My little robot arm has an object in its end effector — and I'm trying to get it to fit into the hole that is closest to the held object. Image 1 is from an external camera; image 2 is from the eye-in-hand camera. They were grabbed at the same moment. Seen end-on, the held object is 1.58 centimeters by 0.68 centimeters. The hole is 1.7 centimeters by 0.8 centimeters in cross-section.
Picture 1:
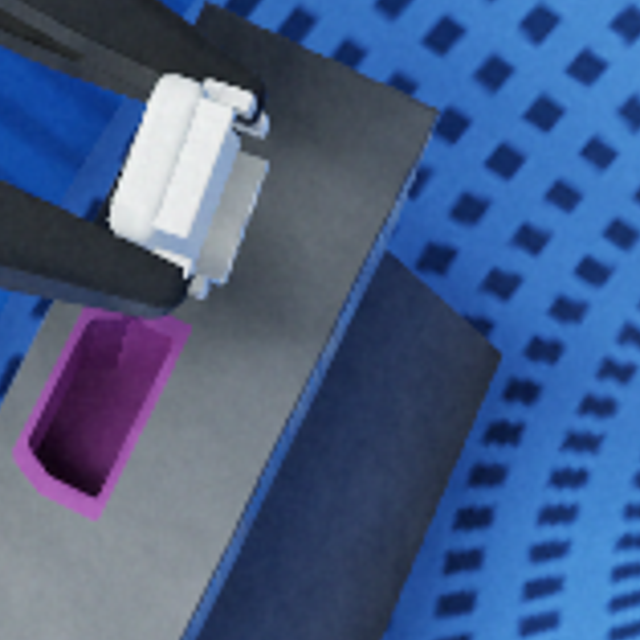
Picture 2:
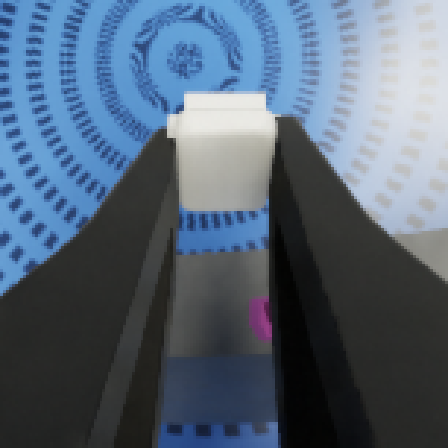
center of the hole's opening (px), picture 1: (97, 400)
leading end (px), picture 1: (211, 213)
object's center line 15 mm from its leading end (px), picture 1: (186, 179)
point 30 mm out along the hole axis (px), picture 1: (125, 289)
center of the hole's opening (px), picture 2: (304, 315)
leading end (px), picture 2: (222, 195)
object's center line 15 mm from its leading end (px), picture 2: (224, 145)
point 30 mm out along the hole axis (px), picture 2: (275, 230)
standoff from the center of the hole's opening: 3.53 cm
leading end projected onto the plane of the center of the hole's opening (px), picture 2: (265, 300)
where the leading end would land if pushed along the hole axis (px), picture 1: (171, 349)
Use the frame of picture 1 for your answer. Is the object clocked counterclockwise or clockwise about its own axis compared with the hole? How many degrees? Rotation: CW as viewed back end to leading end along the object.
4° counterclockwise
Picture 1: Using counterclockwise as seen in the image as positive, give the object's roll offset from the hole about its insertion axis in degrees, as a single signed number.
4
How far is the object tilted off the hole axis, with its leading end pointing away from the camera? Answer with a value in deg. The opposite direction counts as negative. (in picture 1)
13
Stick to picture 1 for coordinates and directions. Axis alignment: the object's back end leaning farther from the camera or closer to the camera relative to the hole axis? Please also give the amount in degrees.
13° closer
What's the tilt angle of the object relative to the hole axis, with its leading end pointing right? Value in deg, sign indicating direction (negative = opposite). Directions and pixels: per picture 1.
11
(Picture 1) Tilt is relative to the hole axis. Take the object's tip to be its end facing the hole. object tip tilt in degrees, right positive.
11
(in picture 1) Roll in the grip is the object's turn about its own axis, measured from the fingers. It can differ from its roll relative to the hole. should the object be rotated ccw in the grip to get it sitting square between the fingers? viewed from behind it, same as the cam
no
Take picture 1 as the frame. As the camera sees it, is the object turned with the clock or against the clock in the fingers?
against
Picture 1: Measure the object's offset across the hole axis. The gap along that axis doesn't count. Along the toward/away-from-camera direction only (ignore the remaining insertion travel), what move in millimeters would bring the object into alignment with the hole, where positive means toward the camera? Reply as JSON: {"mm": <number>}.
{"mm": 6.6}
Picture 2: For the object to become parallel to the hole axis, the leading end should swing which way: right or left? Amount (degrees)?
11° right
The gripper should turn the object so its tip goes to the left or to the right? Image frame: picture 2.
So the tip goes to the right.
